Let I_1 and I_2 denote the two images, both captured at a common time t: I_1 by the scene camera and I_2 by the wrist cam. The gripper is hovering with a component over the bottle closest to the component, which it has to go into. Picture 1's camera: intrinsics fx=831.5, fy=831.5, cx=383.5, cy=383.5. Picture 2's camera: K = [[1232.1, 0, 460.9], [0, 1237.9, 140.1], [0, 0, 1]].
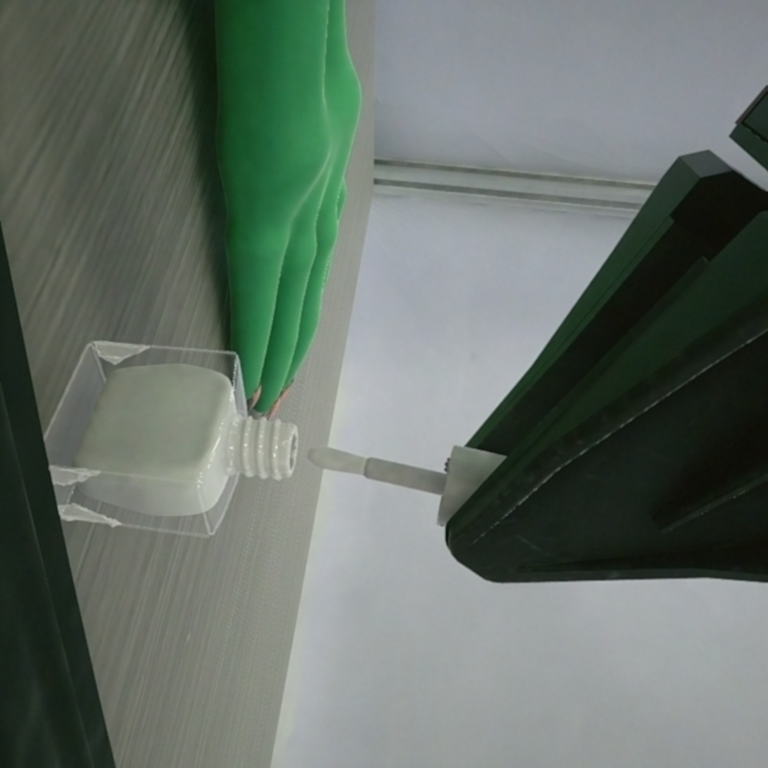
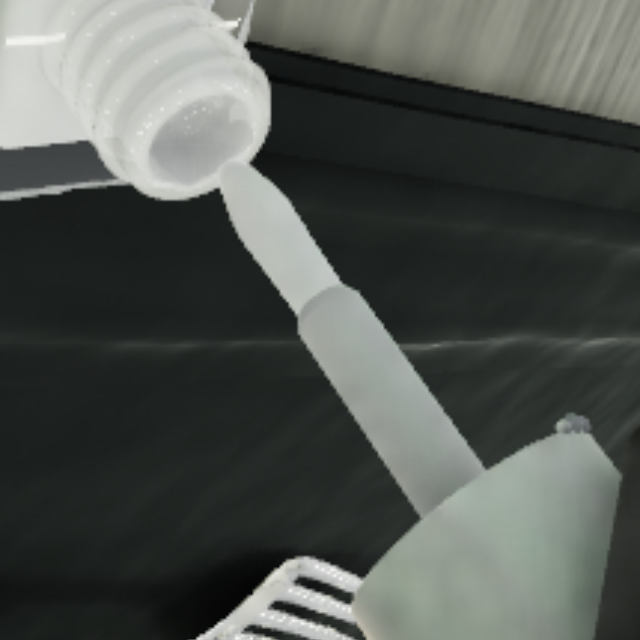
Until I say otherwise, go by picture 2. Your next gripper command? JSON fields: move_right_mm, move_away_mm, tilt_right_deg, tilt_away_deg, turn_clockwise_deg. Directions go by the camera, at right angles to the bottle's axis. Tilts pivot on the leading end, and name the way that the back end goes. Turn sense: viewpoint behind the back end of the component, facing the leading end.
{"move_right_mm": -0.4, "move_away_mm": -0.3, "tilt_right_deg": 1, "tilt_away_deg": -6, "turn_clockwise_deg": 0}
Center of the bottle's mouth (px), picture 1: (293, 451)
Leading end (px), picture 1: (308, 453)
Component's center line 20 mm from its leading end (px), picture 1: (408, 476)
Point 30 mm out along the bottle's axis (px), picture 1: (447, 467)
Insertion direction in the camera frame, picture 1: [-0.99, -0.10, 0.05]
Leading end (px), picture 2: (230, 170)
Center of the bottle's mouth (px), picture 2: (203, 142)
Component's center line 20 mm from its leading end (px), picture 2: (401, 418)
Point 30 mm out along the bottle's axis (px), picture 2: (466, 505)
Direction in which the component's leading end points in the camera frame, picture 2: [-0.57, -0.69, 0.44]
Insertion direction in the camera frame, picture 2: [-0.57, -0.62, 0.54]
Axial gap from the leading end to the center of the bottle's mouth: 2.9 mm
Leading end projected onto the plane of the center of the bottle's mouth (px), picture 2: (209, 141)
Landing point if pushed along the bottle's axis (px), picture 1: (293, 452)
